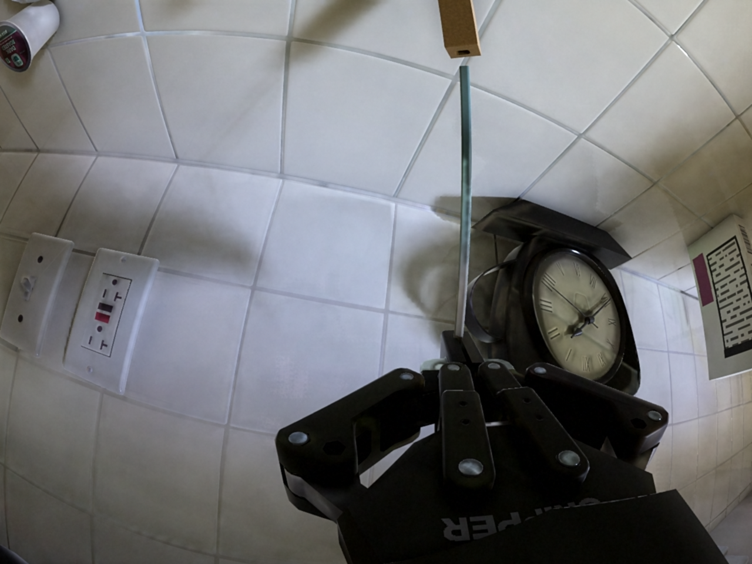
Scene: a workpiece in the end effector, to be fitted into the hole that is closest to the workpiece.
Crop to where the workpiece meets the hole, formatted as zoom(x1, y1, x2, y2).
zoom(390, 20, 500, 130)
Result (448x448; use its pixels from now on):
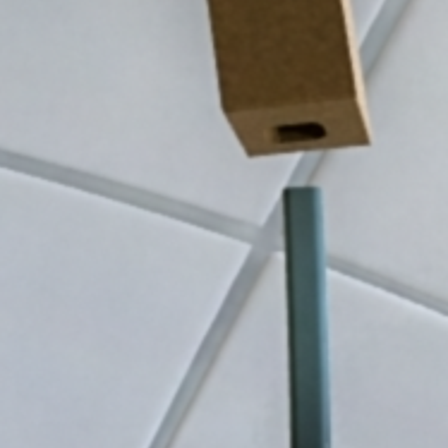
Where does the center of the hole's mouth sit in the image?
(295, 133)
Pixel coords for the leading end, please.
(302, 191)
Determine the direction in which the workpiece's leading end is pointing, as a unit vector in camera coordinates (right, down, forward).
[0.00, -0.97, -0.24]
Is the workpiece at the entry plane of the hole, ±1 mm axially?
no
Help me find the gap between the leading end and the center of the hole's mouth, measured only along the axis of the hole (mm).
7.5 mm
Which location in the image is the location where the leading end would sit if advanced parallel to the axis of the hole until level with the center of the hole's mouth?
(294, 132)
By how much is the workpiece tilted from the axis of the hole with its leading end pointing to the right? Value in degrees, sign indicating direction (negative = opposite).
4
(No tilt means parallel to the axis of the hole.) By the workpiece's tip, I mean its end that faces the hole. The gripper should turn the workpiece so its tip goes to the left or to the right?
So the tip goes to the left.
